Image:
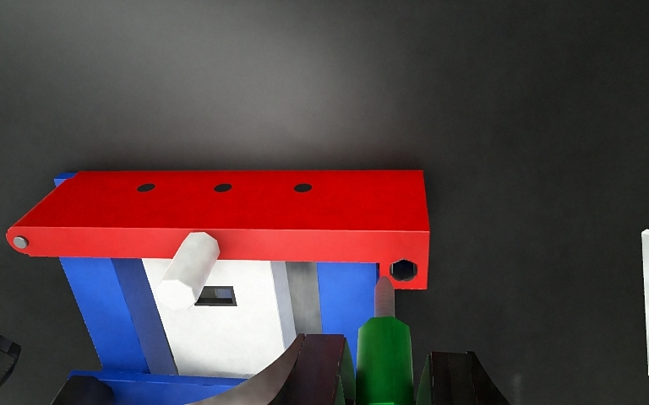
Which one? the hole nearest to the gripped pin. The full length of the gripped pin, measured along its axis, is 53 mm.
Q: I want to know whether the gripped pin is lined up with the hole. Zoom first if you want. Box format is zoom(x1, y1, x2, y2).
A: zoom(320, 220, 460, 360)
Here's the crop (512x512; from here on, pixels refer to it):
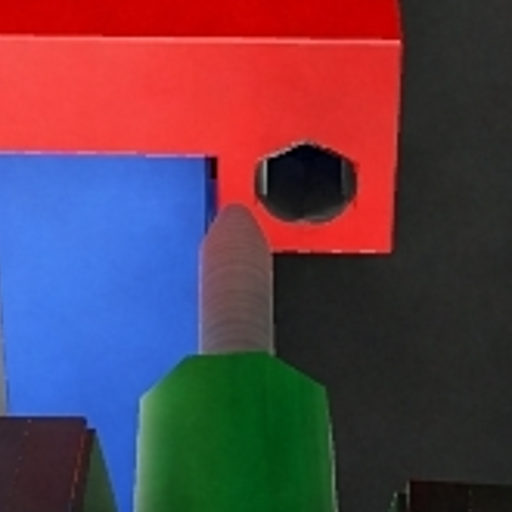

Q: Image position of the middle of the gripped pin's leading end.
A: (235, 213)

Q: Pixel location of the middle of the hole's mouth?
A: (305, 185)

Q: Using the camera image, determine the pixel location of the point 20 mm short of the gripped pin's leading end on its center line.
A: (236, 376)

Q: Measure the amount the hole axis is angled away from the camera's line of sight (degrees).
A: 38.3

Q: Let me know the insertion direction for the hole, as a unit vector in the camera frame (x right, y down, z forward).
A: [0.11, -0.51, 0.85]

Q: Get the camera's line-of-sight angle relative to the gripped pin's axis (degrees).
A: 39.3

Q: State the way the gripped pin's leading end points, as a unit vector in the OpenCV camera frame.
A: [0.10, -0.51, 0.85]

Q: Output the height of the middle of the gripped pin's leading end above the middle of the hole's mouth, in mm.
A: 7.6

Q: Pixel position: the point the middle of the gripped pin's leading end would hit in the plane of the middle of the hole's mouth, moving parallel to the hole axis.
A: (236, 160)

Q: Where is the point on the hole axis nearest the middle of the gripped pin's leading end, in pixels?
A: (307, 239)

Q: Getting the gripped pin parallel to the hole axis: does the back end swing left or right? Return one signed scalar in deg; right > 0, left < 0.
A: -0.7

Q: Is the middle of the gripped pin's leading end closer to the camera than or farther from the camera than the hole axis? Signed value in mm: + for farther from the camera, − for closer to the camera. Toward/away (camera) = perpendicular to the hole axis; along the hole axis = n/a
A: -2.9

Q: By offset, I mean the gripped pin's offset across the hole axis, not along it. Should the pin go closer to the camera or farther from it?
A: Farther
